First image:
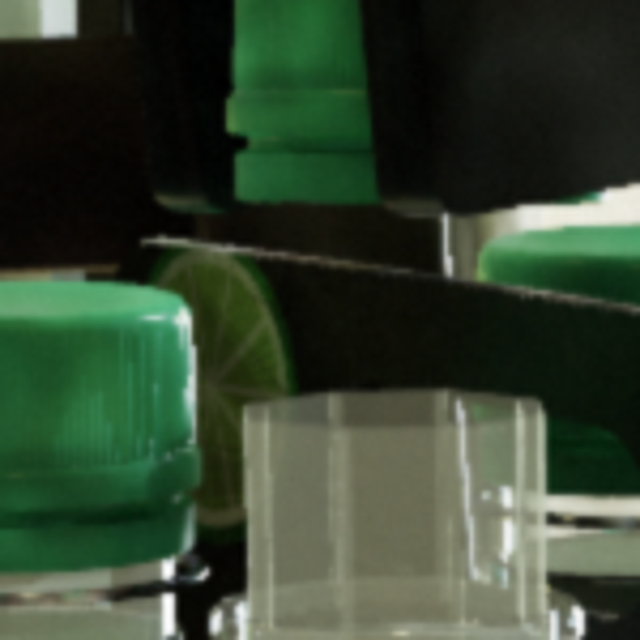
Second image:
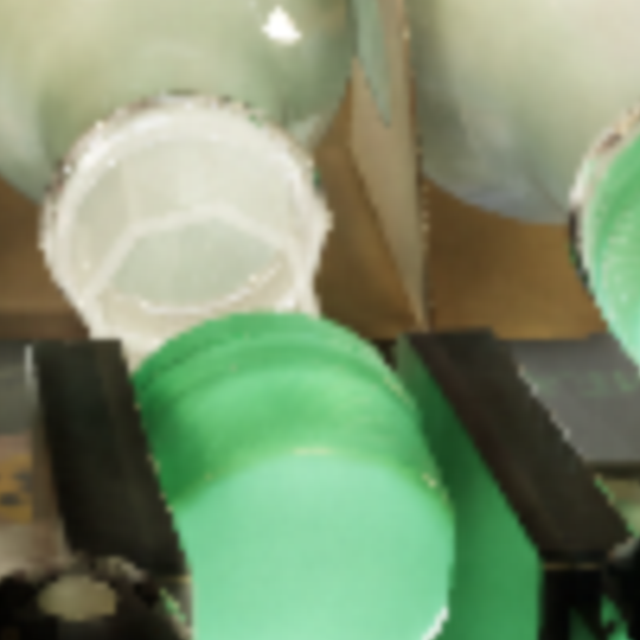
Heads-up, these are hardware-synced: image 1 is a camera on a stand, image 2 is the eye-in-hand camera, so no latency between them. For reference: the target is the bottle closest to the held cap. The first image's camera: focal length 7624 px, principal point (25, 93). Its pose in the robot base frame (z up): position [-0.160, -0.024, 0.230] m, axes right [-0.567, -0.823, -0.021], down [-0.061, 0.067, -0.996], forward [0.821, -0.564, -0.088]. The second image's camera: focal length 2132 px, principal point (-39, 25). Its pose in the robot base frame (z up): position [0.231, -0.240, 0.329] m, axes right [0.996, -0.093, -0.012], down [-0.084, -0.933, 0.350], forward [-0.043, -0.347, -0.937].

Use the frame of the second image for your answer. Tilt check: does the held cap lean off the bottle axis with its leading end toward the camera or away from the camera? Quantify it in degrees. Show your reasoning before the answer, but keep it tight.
Leading end at (254, 439)
10 mm back along its center line: (277, 515)
If it were straight, that would be at (269, 508)
The difference has a component of 8.9 px away from the camera
At about 11.05 px/mm, that's 8.9 / 11.05 = 0.8 mm
Its rear end leans asin(0.8 / 10) = 5° that way, so its leading end points toward the camera
=> Toward, 5°
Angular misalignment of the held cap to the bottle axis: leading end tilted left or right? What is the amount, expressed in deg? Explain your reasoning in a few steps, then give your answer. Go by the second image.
Leading end at (254, 439)
10 mm back along its center line: (277, 515)
If it were straight, that would be at (269, 508)
The difference has a component of 6.1 px right
At about 13.0 px/mm, that's 6.1 / 13.0 = 0.5 mm
Its rear end leans asin(0.5 / 10) = 3° that way, so its leading end points left
=> Left, 3°
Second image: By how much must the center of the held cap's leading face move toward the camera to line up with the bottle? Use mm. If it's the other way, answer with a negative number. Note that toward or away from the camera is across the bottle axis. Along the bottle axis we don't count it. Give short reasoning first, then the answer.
The second image: leading end at (254, 439), bottle at (200, 311)
The first image: leading end at (422, 202), bottle at (393, 409)
Let g be the gap along the axis, d the offset away from the second image's camera, and s the offset to the right in the second image
s ≈ 2.2 mm
In the second image it looks 10.9 mm out along the axis: 0.48 g + 0.88 d - 0.01 s = 10.9
In the first image it looks 13.9 mm out along the axis: 0.99 g + 0.09 d + 0.09 s = 13.9
Solving: g = 13.4 mm, d = 5.1 mm
=> +5.1
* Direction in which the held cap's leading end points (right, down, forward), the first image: [-0.01, 1.00, 0.00]
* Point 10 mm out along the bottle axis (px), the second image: (212, 369)
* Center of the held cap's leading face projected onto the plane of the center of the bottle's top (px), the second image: (236, 358)
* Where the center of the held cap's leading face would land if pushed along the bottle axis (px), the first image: (425, 398)
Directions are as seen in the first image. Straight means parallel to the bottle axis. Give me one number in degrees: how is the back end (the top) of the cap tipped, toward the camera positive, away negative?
-5°
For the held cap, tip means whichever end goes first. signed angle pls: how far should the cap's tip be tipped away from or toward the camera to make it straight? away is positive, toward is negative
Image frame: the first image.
+5°
